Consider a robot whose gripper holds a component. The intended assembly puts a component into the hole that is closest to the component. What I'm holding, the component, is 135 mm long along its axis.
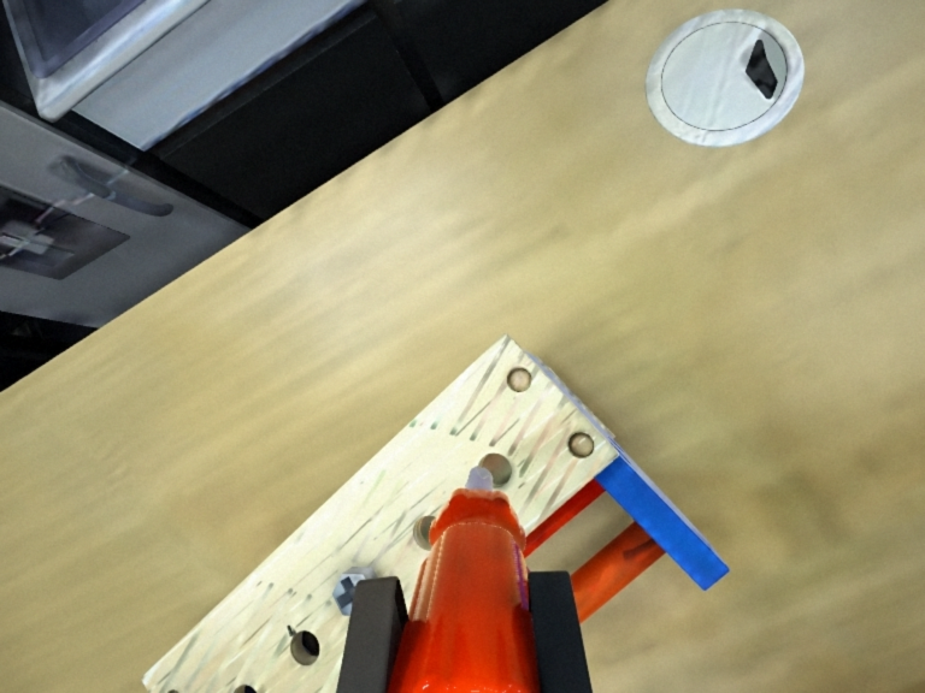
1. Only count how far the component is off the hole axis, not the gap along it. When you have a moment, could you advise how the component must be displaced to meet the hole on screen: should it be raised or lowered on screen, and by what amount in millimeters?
Lowered, 3 mm
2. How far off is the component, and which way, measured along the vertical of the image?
3 mm toward the top
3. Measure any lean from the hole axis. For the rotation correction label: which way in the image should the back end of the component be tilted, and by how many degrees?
Left, 12.5°
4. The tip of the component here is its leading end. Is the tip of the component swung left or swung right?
It's swung left.
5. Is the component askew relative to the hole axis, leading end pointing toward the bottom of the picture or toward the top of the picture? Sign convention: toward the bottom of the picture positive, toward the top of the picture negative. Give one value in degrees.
-9.6
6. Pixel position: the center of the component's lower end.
[479, 471]
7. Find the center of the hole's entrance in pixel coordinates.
[494, 470]
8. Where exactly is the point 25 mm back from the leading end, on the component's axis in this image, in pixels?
[478, 493]
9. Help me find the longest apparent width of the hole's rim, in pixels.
35 px
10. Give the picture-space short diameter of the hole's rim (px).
33 px
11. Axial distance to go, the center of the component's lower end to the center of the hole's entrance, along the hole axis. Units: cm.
Hard to tell when looking along the axis: about 2.2 to 4.6 cm. A look from the side would help.
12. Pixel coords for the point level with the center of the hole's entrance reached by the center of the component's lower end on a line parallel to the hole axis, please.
[493, 464]
